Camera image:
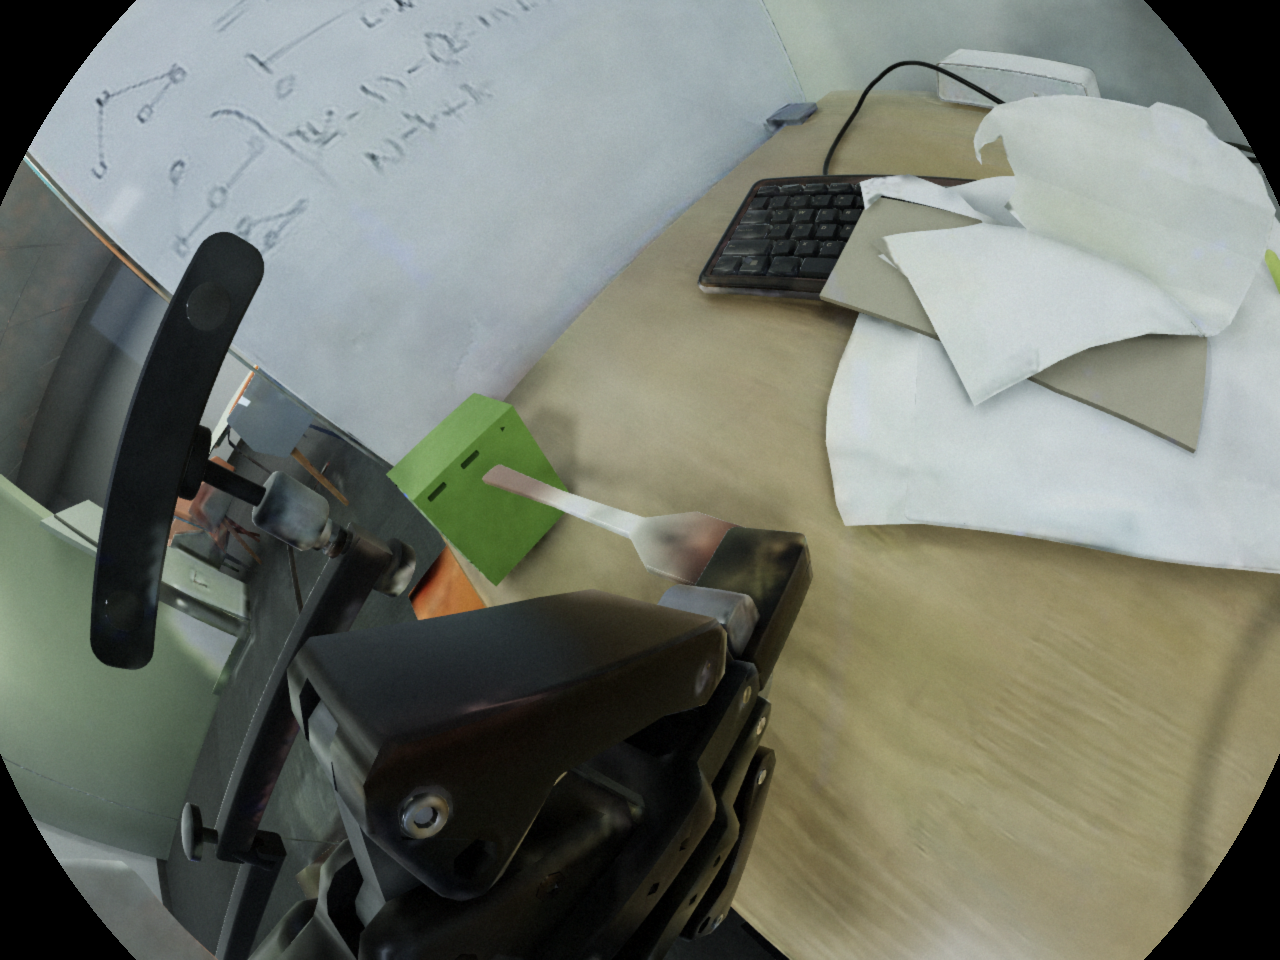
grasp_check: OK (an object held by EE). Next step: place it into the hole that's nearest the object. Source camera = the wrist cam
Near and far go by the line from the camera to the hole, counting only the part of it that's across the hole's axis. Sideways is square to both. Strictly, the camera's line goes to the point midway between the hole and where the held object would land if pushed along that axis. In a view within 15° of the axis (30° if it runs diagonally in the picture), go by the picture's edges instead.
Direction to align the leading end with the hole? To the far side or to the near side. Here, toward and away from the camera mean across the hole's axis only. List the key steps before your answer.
Leading end at (490, 472), hole at (470, 459)
Gap along the axis ≈ 28.7 mm
Pushed straight in, it lands at (464, 457)
Its miss has a component of 5.3 px to the near side
Scale that way ≈ 1.62 px/mm
Offset = 5.3 / 1.62 = 3.3 mm
=> Far side
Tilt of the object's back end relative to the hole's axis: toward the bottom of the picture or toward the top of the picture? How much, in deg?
4° up
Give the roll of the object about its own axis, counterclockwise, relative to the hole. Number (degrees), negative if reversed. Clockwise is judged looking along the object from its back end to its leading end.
-5
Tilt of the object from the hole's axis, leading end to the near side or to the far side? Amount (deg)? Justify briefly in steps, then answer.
If it were straight, the object would be seen about 33° from end-on
It's seen about 28° from end-on
Its back end leans 33 - 28 = 5° to the near side, so its leading end points to the far side
=> 5° to the far side
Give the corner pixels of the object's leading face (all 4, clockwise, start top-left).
(480, 477), (497, 463), (500, 468), (483, 482)
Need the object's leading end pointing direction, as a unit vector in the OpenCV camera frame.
[-0.68, -0.18, 0.71]
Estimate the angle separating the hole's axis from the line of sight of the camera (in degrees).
30
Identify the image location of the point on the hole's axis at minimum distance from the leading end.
(496, 474)
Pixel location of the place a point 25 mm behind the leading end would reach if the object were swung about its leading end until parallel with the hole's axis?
(517, 488)
